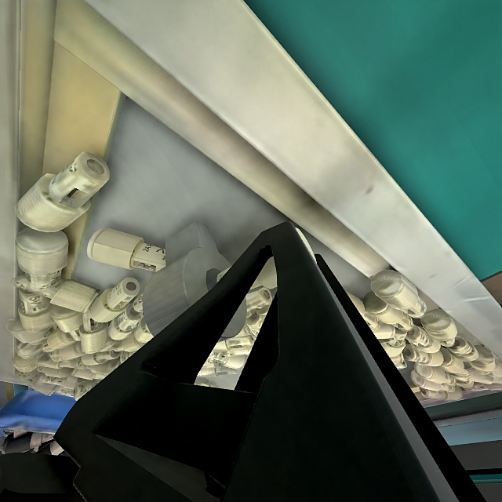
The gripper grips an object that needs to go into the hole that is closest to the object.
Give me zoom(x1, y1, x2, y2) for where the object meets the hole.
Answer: zoom(150, 190, 330, 370)
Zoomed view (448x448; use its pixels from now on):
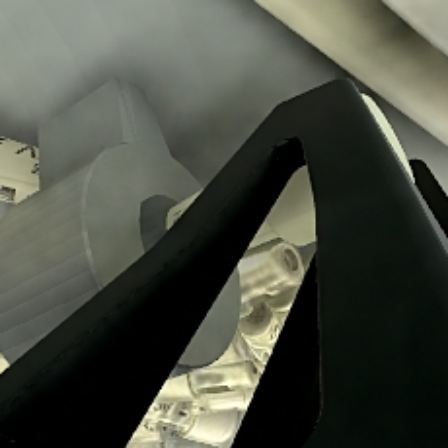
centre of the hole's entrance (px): (175, 245)
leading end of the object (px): (186, 240)
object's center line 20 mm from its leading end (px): (267, 201)
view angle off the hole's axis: 57°
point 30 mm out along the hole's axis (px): (303, 183)
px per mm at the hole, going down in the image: 5.0
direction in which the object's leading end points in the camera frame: [-0.80, 0.44, 0.41]
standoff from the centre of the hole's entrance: 2.4 mm
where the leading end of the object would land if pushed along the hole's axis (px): (176, 245)

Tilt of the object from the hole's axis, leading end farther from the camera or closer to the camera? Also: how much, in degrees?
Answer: 3° farther

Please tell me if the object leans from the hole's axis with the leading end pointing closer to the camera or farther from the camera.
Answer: farther

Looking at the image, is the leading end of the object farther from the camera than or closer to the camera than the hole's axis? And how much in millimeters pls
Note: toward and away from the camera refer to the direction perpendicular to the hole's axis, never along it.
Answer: 0.4 mm farther
